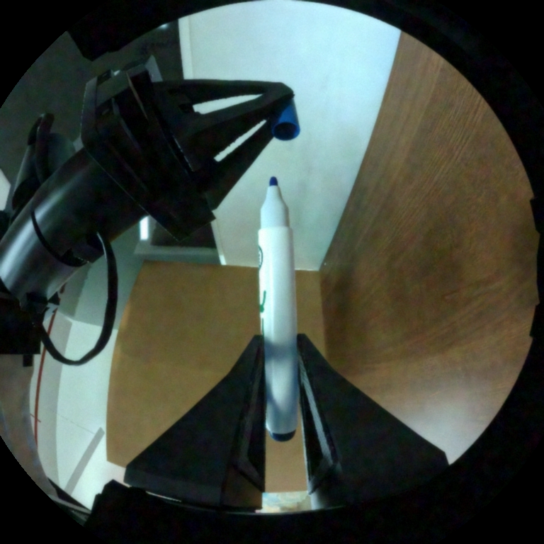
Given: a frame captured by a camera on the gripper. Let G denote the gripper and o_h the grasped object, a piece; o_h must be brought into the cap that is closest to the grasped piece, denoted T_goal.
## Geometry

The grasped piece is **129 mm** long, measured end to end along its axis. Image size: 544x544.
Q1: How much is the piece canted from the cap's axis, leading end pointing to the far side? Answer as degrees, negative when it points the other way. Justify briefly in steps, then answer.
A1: If it were straight, the piece would be seen about 54° from end-on
It's seen about 61° from end-on
Its back end leans 61 - 54 = 7° to the far side, so its leading end points to the near side
=> -7

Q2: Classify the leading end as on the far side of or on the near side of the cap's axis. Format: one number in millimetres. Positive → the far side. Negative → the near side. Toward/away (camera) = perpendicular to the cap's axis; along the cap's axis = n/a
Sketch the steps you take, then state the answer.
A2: Leading end at (273, 176), cap at (285, 131)
Gap along the axis ≈ 28.3 mm
Pushed straight in, it lands at (271, 137)
Its miss has a component of 5.0 px to the far side
Scale that way ≈ 1.28 px/mm
Offset = 5.0 / 1.28 = 3.9 mm
=> 3.9

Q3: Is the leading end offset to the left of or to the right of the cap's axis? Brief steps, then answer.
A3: Leading end at (273, 176), cap at (285, 131)
Gap along the axis ≈ 28.3 mm
Pushed straight in, it lands at (271, 137)
Its miss has a component of 14.9 px left
Scale that way ≈ 1.85 px/mm
Offset = 14.9 / 1.85 = 8.1 mm
=> left

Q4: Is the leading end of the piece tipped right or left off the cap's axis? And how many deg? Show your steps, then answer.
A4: Leading end at (273, 176)
50 mm back along its center line: (277, 281)
If it were straight, that would be at (277, 279)
The difference has a component of 0.9 px left
At about 2.38 px/mm, that's 0.9 / 2.38 = 0.4 mm
Its back end leans asin(0.4 / 50) = 0° that way
=> 0°
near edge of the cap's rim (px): (285, 122)
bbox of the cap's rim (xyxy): [273, 122, 298, 139]
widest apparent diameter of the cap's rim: 25 px
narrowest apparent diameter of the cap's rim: 18 px
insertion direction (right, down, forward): [-0.03, -0.98, 0.20]
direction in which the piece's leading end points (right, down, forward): [-0.03, -1.00, 0.07]
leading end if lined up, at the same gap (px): (289, 170)
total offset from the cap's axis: 9.0 mm
